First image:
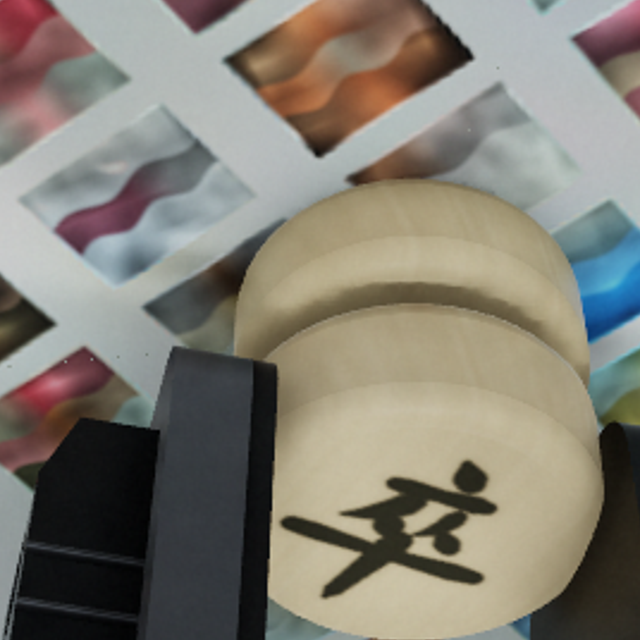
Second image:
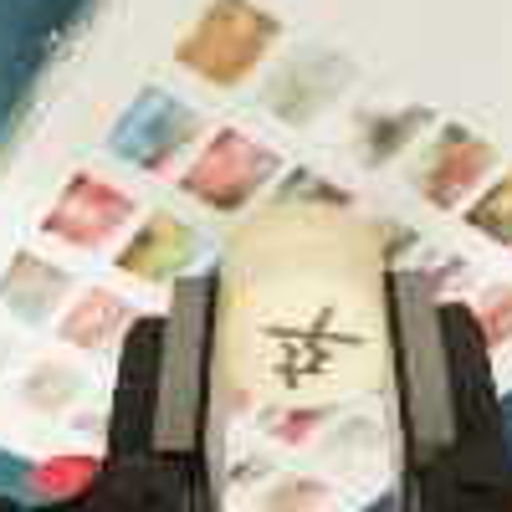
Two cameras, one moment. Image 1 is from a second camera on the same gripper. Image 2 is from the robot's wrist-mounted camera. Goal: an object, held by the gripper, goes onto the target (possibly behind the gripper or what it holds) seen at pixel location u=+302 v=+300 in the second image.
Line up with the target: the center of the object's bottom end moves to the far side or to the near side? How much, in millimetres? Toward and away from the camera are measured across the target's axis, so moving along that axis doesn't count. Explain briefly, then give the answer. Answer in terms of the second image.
The second image: leading end at (302, 306), target at (302, 300)
The first image: leading end at (412, 421), target at (412, 395)
Let g be the gap along the axis, d the offset away from the second image's camera, and s the offset to the right in the second image
s ≈ 0.0 mm
In the second image it looks 0.9 mm out along the axis: 0.66 g + 0.75 d = 0.9
In the first image it looks 1.7 mm out along the axis: 0.68 g - 0.7 d - 0.23 s = 1.7
Solving: g = 2.0 mm, d = -0.5 mm
=> far side, 0.5 mm
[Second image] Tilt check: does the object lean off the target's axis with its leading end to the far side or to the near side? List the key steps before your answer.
Leading end at (302, 306)
10 mm back along its center line: (303, 347)
If it were straight, that would be at (303, 352)
The difference has a component of 4.6 px to the near side
At about 4.95 px/mm, that's 4.6 / 4.95 = 0.9 mm
Its back end leans asin(0.9 / 10) = 5° that way, so its leading end points to the far side
=> far side
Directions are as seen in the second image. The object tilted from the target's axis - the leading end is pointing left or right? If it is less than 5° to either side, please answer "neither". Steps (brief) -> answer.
Leading end at (302, 306)
10 mm back along its center line: (303, 347)
If it were straight, that would be at (303, 352)
The difference has a component of 0.1 px left
At about 6.87 px/mm, that's 0.1 / 6.87 = 0.0 mm
Its back end leans asin(0.0 / 10) = 0° that way
=> neither
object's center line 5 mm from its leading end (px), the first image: (413, 477)
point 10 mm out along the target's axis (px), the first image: (418, 499)
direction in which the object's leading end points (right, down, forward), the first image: [-0.01, -0.62, 0.78]
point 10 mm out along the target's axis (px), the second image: (303, 345)
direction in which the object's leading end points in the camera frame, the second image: [0.02, -0.60, 0.80]
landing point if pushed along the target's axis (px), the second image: (302, 297)
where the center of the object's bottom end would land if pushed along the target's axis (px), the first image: (411, 401)
